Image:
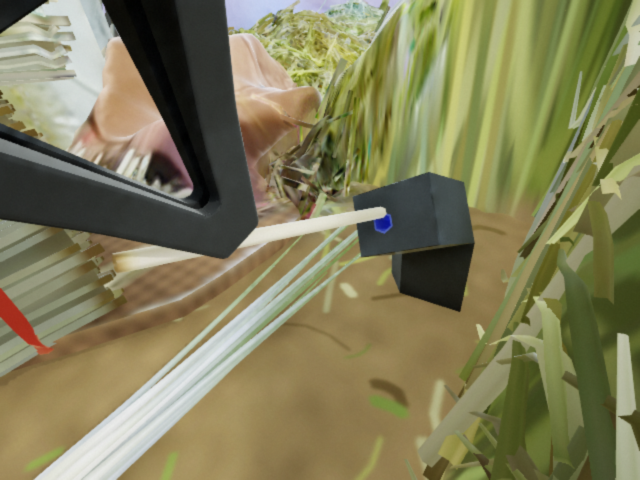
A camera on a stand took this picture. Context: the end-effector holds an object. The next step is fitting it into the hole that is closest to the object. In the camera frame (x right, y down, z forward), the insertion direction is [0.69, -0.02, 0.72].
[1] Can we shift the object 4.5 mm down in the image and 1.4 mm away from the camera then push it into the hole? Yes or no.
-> No. Tilt the object's rear end 9° up in the image and 3° toward the camera, pivoting on its leading end. Then make that move, and guide it straight in.
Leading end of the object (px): (382, 212)
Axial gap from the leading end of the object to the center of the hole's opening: 3.3 mm
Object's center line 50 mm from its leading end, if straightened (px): (294, 205)
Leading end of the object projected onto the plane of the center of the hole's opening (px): (386, 212)
